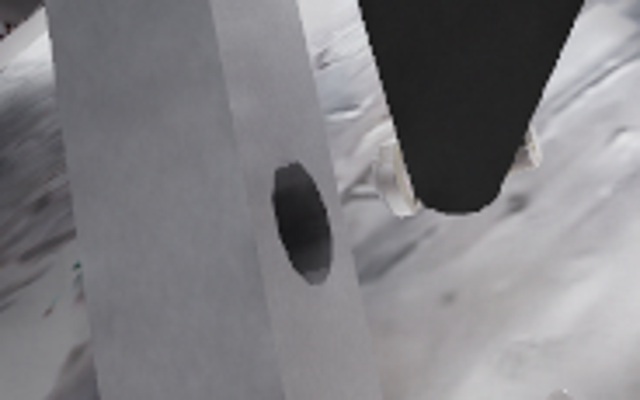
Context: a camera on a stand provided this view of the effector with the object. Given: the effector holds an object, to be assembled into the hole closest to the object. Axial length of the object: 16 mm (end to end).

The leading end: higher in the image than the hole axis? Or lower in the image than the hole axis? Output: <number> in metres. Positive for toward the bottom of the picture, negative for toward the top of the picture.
-0.0016
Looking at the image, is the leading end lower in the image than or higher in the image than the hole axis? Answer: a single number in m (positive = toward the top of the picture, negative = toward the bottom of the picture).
0.0016
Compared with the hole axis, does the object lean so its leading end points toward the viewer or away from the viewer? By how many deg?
away, 0.9°
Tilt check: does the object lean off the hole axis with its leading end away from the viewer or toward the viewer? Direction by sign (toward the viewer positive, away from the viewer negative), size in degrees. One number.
-0.9
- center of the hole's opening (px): [304, 221]
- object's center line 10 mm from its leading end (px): [476, 156]
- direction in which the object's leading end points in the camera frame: [-0.93, 0.27, 0.26]
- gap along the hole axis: 0.0085 m
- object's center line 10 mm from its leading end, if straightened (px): [476, 156]
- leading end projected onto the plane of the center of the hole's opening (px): [303, 205]
